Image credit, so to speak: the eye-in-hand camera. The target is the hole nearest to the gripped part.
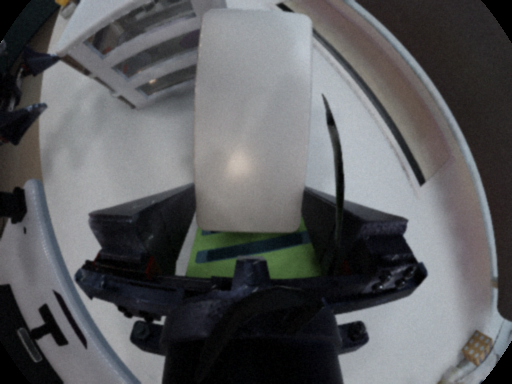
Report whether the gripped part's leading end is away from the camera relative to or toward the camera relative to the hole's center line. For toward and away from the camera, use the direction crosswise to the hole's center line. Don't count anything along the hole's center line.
Away
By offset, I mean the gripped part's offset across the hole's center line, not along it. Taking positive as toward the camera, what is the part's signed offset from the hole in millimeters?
-3.4 mm
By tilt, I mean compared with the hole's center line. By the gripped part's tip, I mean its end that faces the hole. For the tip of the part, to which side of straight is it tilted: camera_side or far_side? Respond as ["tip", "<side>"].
["tip", "camera_side"]
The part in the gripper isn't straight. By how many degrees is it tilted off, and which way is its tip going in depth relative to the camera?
9°, tip toward the camera
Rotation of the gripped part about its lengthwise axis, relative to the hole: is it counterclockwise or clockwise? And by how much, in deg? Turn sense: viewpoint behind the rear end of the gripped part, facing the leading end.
1° clockwise
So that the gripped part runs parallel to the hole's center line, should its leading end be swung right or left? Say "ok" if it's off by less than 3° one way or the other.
Right
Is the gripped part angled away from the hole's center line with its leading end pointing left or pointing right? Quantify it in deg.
16° left
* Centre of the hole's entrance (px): (253, 248)
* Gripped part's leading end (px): (248, 230)
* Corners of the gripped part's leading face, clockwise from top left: (203, 225), (292, 227), (295, 233), (200, 231)
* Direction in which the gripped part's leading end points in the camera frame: [-0.04, 0.95, 0.29]
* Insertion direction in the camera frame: [0.20, 0.86, 0.47]
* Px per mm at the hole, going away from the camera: 0.9
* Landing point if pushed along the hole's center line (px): (252, 245)
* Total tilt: 18°
